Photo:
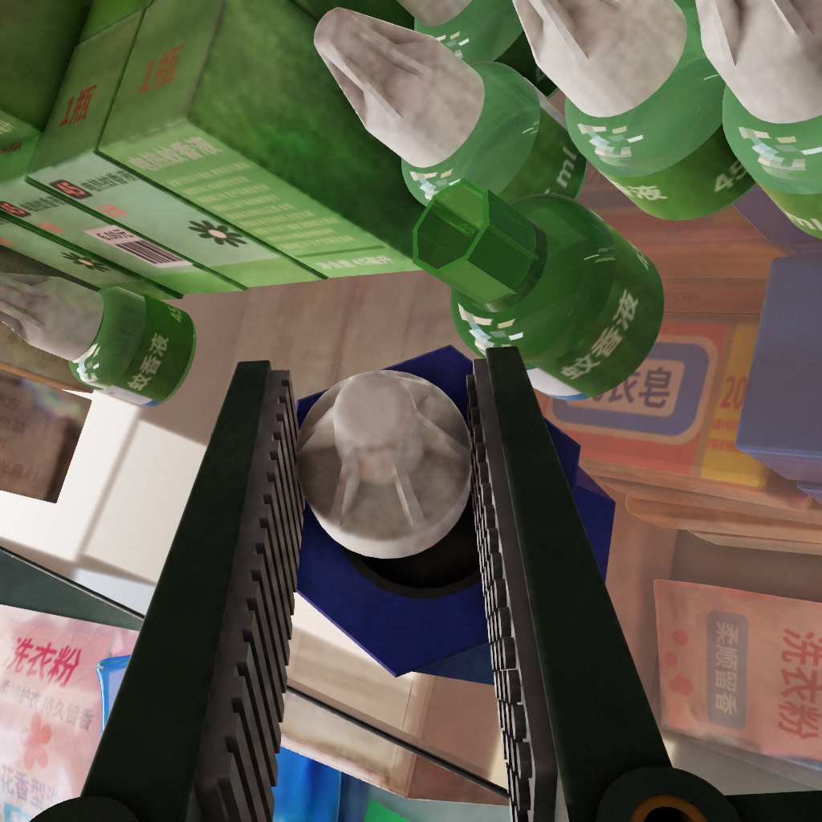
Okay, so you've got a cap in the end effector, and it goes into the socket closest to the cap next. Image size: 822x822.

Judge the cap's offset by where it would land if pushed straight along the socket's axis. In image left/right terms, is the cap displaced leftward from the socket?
Yes
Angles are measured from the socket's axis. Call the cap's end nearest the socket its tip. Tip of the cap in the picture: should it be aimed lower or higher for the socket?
higher
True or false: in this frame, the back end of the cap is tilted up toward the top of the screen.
True
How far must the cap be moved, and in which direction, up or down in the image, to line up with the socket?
3.8 mm down
